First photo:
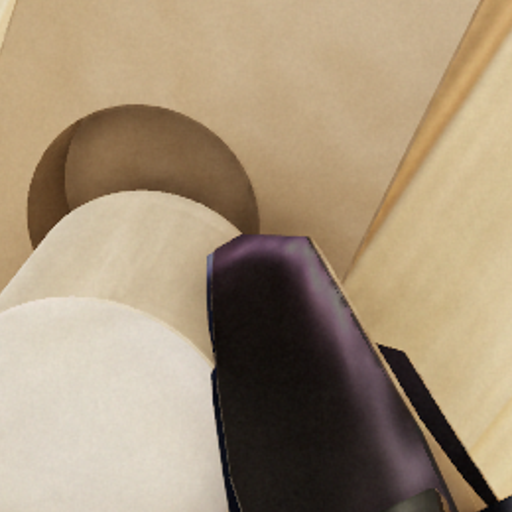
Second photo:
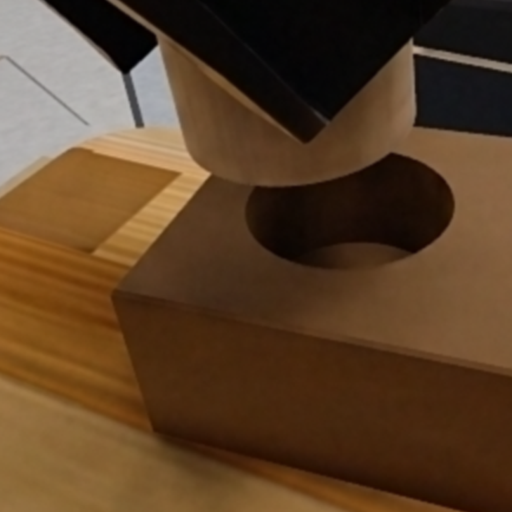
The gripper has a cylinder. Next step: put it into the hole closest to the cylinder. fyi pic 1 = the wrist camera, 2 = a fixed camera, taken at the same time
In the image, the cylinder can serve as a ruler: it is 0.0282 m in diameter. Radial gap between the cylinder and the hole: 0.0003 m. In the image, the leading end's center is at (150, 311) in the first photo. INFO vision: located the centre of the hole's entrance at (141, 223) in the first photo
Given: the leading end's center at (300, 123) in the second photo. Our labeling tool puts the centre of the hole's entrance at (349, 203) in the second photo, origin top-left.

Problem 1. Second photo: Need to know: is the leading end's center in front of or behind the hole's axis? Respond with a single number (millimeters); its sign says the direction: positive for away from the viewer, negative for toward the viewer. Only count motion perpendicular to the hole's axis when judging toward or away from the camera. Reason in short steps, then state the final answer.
The second photo: leading end at (300, 123), hole at (349, 203)
The first photo: leading end at (150, 311), hole at (141, 223)
Let g be the gap along the axis, d the offset away from the second photo's camera, and s the offset to the right in the second photo
s ≈ -5.5 mm
In the second photo it looks 10.1 mm out along the axis: 0.82 g + 0.57 d + 0.02 s = 10.1
In the first photo it looks 6.5 mm across the axis (right is positive): -0.82 d - 0.58 s = 6.5
Solving: g = 15.3 mm, d = -4.0 mm
Answer: -4.0
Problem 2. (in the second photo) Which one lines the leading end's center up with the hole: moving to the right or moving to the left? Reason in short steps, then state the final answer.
Leading end at (300, 123), hole at (349, 203)
Gap along the axis ≈ 15.1 mm
Pushed straight in, it lands at (310, 223)
Its miss has a component of 40.5 px to the left
Scale that way ≈ 7.35 px/mm
Offset = 40.5 / 7.35 = 5.5 mm
Answer: Right
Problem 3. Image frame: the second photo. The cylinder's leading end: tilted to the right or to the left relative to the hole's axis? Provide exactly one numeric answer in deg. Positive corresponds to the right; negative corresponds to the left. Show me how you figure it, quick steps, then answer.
Leading end at (300, 123)
10 mm back along its center line: (288, 46)
If it were straight, that would be at (292, 45)
The difference has a component of 4.3 px to the left
At about 8.76 px/mm, that's 4.3 / 8.76 = 0.5 mm
Its back end leans asin(0.5 / 10) = 3° that way, so its leading end points to the right
Answer: 3
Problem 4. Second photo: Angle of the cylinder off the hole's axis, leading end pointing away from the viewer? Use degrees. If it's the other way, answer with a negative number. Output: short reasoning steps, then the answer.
Leading end at (300, 123)
10 mm back along its center line: (288, 46)
If it were straight, that would be at (292, 45)
The difference has a component of 0.3 px toward the viewer
At about 3.58 px/mm, that's 0.3 / 3.58 = 0.1 mm
Its back end leans asin(0.1 / 10) = 1° that way, so its leading end points away from the viewer
Answer: 1
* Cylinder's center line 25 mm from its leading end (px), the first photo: (99, 418)
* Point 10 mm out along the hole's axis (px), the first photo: (123, 248)
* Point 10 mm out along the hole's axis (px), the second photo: (345, 139)
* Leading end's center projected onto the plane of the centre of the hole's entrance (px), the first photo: (174, 268)
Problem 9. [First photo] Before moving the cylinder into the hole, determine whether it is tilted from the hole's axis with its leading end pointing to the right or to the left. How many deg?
0°
